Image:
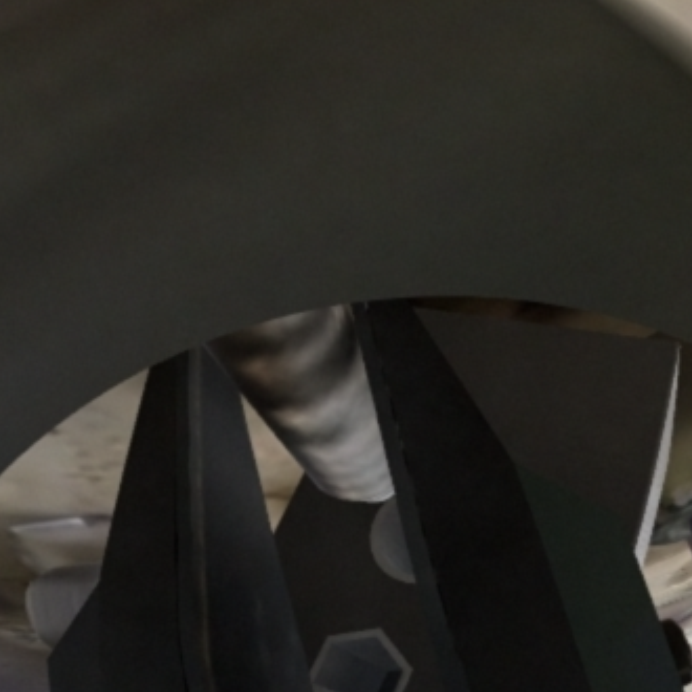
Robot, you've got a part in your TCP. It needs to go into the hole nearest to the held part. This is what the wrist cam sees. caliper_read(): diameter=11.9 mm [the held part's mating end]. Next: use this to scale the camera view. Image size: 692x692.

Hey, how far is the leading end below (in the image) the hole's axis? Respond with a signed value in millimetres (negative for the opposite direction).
2.6
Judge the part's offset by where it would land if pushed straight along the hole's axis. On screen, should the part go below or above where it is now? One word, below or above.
above
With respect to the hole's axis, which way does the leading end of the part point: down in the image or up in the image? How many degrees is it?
0 degrees
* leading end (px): (379, 481)
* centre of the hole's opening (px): (421, 532)
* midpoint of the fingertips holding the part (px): (273, 264)
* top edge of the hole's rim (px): (419, 491)
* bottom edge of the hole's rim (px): (423, 574)
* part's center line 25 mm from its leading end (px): (300, 361)
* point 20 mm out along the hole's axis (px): (381, 478)
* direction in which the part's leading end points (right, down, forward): [0.31, 0.66, 0.69]
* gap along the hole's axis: 24.2 mm
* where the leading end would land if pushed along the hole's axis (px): (428, 547)
